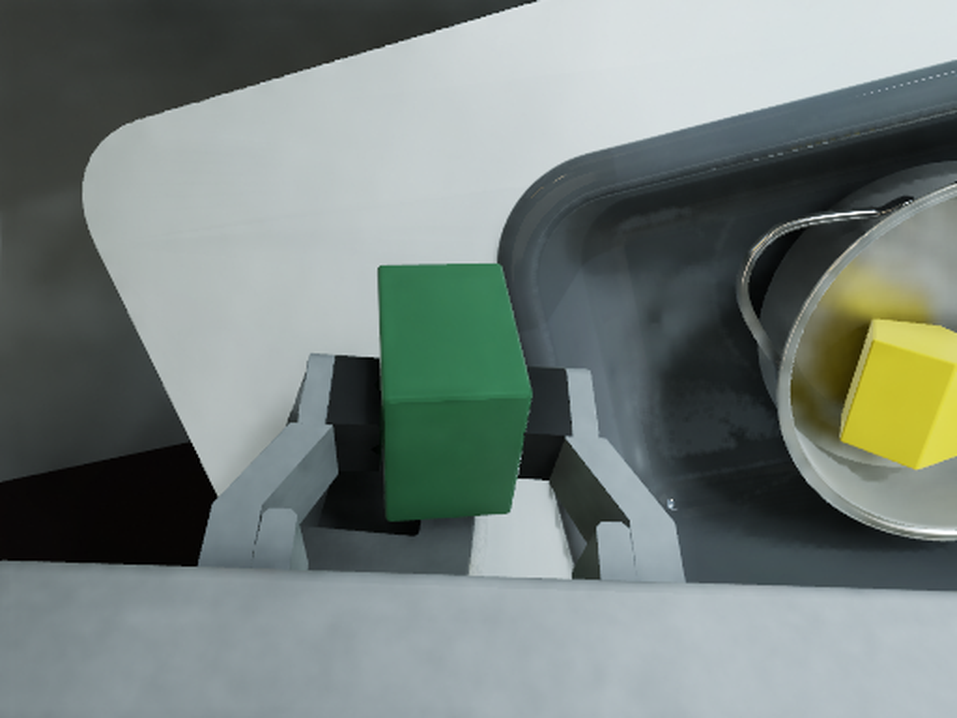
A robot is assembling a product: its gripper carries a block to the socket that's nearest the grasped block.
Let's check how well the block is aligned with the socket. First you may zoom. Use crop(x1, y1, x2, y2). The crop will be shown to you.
crop(170, 158, 730, 718)
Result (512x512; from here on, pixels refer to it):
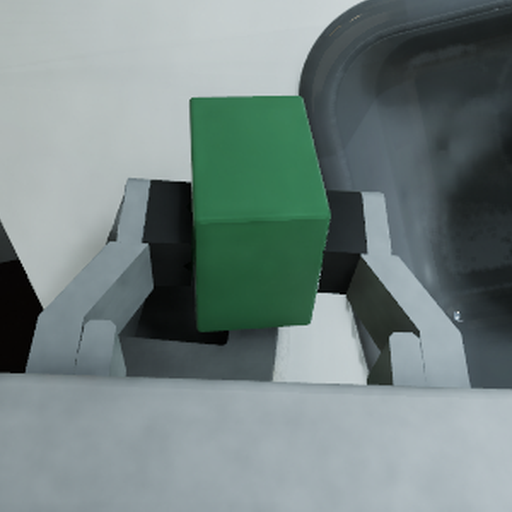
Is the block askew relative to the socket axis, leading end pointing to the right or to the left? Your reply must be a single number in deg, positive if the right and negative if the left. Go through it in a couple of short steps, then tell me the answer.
Leading end at (247, 264)
30 mm back along its center line: (252, 174)
If it were straight, that would be at (245, 174)
The difference has a component of 7.4 px to the right
At about 4.7 px/mm, that's 7.4 / 4.7 = 1.6 mm
Its back end leans asin(1.6 / 30) = 3° that way, so its leading end points to the left
=> -3
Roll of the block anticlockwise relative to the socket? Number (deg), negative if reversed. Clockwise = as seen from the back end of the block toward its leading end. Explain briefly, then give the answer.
Across its leading end, its midline runs from (193, 267) to (300, 261)
Matched to the socket, that would run from (194, 258) to (300, 270)
So it's rolled about 12° anticlockwise
=> 12
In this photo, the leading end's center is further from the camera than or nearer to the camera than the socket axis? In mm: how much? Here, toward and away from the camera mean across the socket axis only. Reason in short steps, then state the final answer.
Leading end at (247, 264), socket at (183, 271)
Gap along the axis ≈ 3.6 mm
Pushed straight in, it lands at (247, 273)
Its miss has a component of 7.9 px nearer to the camera
Scale that way ≈ 3.19 px/mm
Offset = 7.9 / 3.19 = 2.5 mm
=> Nearer, 2.5 mm
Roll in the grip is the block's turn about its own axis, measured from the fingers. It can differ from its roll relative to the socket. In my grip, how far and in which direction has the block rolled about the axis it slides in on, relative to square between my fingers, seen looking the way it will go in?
6° counterclockwise
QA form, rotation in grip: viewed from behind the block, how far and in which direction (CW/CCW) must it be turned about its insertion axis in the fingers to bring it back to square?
6° CW
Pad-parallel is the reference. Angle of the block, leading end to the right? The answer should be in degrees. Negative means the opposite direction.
1
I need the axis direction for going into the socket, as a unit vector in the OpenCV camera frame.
[-0.02, 0.72, 0.69]
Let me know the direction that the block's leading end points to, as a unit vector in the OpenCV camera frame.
[-0.07, 0.72, 0.69]
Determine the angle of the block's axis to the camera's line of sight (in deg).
39°
